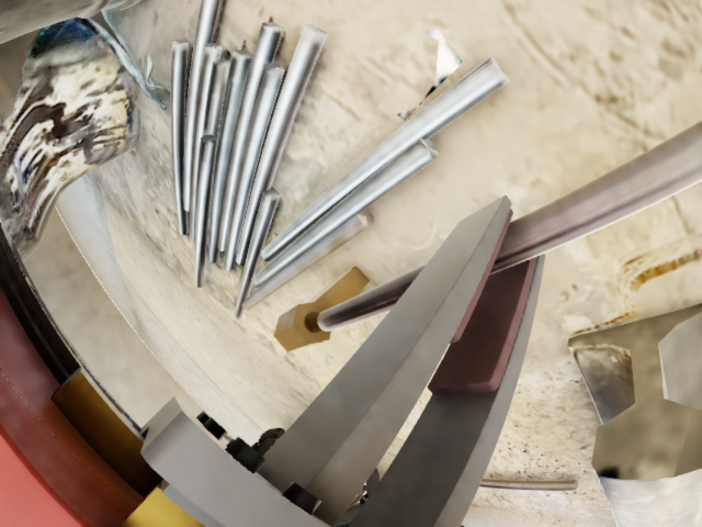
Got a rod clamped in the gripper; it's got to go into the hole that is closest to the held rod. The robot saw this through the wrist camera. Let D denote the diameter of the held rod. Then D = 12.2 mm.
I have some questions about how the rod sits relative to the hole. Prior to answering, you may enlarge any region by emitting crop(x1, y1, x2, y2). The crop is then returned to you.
crop(270, 280, 380, 390)
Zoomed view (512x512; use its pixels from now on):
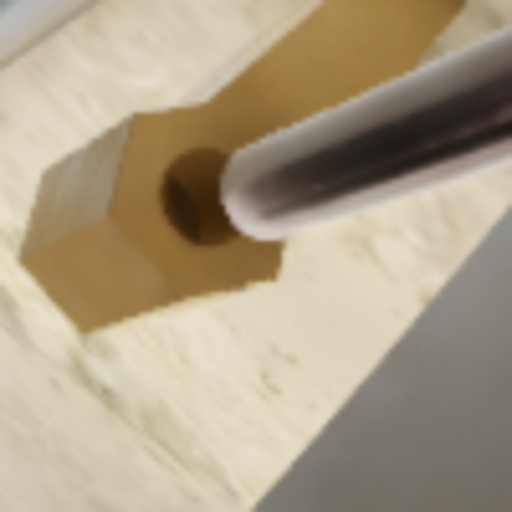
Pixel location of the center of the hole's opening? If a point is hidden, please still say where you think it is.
[207, 197]
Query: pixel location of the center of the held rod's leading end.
[261, 192]
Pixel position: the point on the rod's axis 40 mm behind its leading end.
[431, 127]
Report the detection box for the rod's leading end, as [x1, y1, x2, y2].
[217, 145, 304, 240]
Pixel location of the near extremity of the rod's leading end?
[222, 211]
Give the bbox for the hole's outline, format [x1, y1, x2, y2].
[161, 147, 253, 247]
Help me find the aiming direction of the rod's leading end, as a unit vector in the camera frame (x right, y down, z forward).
[-0.51, 0.32, 0.80]
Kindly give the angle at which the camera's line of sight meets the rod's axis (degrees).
28 deg
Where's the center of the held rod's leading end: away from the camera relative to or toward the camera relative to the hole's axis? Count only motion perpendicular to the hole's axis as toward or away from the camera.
away
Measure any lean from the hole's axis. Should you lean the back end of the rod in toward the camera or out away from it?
away
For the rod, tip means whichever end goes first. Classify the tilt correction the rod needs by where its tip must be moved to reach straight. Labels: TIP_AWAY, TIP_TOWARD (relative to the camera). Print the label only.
TIP_TOWARD
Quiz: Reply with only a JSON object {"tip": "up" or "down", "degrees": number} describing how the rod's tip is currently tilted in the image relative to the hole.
{"tip": "up", "degrees": 2}
